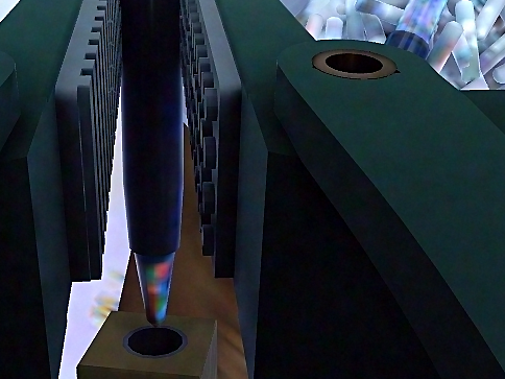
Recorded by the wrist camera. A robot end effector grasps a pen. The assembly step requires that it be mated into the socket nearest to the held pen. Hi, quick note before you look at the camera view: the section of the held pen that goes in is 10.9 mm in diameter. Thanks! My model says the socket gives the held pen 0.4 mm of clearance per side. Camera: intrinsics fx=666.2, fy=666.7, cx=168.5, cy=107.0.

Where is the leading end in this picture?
[155, 325]

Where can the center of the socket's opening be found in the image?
[155, 340]

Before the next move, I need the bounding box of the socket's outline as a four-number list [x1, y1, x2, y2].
[128, 327, 182, 355]

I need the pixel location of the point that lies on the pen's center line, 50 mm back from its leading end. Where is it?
[151, 94]

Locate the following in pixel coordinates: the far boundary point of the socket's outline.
[154, 327]

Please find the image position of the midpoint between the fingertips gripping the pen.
[150, 3]

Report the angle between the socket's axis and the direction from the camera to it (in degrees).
61°

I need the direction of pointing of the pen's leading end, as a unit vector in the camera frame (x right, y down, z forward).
[0.01, 0.97, 0.24]

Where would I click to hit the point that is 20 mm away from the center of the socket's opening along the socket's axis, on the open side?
[152, 249]

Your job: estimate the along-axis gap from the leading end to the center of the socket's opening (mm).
2.5 mm

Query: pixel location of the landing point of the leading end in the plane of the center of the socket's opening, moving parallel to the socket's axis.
[156, 336]

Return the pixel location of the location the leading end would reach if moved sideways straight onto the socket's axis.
[154, 329]

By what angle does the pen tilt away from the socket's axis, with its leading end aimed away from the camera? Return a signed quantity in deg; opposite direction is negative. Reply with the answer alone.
+4

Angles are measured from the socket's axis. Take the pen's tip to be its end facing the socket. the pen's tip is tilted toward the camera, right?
no

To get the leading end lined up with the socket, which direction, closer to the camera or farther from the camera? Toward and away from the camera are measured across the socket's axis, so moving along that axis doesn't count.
closer
